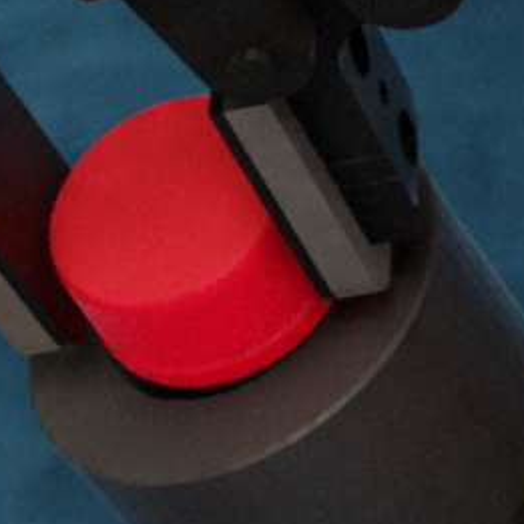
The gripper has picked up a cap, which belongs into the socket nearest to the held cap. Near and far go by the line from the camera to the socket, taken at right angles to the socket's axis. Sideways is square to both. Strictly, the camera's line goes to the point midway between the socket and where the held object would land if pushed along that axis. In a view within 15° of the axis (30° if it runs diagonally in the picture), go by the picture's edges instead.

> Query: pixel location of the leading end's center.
(221, 276)
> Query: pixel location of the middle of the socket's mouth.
(225, 290)
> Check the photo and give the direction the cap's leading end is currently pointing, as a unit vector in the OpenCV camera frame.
[0.42, 0.54, 0.73]
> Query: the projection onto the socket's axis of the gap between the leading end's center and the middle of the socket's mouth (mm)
3.2
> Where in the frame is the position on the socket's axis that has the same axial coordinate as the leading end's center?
(212, 274)
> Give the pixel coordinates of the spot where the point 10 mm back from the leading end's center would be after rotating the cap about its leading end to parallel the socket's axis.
(180, 223)
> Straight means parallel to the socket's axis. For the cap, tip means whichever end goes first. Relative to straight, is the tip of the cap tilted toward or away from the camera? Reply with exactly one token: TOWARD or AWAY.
AWAY
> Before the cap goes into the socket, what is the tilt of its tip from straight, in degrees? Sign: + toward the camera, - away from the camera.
-8°
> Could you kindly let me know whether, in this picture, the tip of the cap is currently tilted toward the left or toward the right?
The tip is tilted toward the left.
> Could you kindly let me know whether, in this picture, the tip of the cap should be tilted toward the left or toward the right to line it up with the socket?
The tip should be tilted toward the right.
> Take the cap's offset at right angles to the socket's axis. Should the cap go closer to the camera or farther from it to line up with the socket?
Farther
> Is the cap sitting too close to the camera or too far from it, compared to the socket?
Too close
